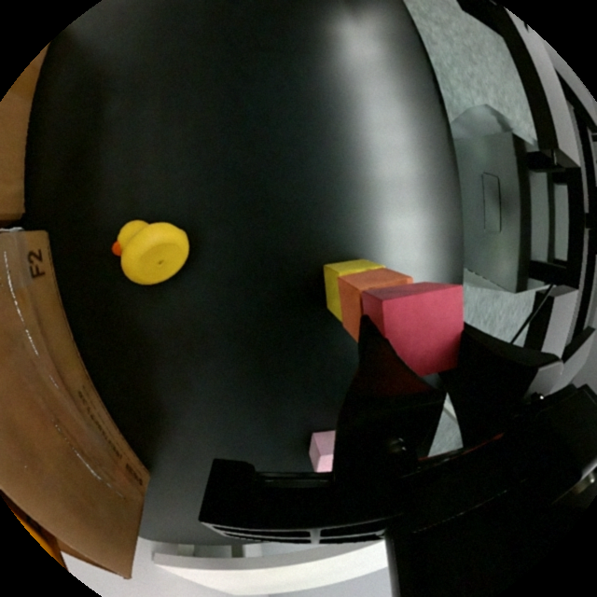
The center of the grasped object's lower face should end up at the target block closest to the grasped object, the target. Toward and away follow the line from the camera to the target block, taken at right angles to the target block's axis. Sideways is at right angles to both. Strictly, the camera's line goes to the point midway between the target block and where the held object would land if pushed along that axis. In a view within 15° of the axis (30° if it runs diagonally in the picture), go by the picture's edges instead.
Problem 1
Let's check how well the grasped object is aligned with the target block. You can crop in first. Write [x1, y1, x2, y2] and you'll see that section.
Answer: [290, 210, 440, 360]
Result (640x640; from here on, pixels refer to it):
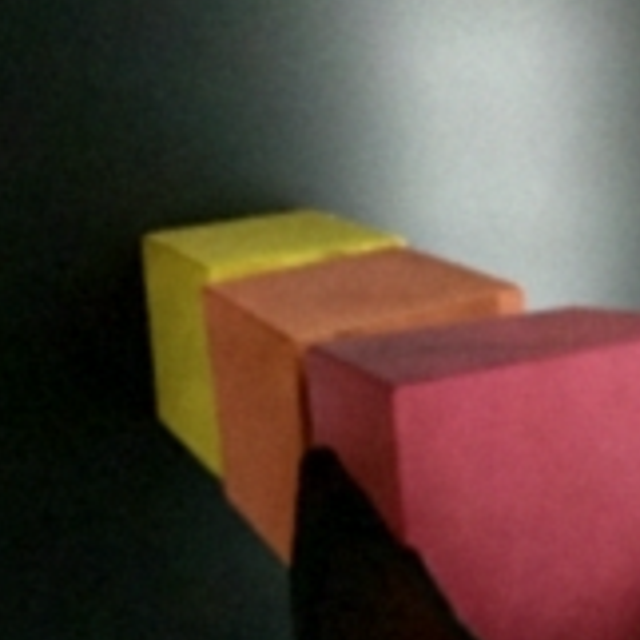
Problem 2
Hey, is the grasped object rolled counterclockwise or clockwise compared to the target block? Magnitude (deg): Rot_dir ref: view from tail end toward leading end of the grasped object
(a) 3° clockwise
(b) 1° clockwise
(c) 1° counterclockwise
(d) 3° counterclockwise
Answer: a
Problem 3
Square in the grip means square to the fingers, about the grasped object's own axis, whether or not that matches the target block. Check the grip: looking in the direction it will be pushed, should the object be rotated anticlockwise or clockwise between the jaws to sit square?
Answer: It should be rotated clockwise between the jaws.
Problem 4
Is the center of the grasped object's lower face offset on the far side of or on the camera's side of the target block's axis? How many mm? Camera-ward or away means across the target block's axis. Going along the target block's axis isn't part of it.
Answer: 0.5 mm to the far side
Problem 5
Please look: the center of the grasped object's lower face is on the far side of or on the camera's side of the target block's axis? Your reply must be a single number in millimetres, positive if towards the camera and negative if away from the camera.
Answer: -0.5
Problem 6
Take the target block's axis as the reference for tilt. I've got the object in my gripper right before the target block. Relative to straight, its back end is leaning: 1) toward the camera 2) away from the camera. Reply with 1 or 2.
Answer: 1
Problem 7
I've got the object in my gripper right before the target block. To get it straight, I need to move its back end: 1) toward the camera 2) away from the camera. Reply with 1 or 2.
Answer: 2
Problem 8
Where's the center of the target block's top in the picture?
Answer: [424, 442]
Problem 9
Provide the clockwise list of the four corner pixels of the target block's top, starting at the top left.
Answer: [289, 339], [528, 283], [531, 527], [312, 598]
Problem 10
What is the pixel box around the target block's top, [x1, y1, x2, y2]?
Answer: [289, 283, 531, 598]
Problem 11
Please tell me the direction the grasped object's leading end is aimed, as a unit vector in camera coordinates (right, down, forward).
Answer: [0.03, -0.13, 0.99]
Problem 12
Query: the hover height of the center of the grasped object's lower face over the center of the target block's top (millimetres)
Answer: 7.4
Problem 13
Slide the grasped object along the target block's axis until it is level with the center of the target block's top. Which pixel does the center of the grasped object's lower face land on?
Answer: [427, 443]
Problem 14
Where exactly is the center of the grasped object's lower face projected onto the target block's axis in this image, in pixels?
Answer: [454, 461]
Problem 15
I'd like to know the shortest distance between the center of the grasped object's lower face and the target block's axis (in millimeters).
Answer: 0.5
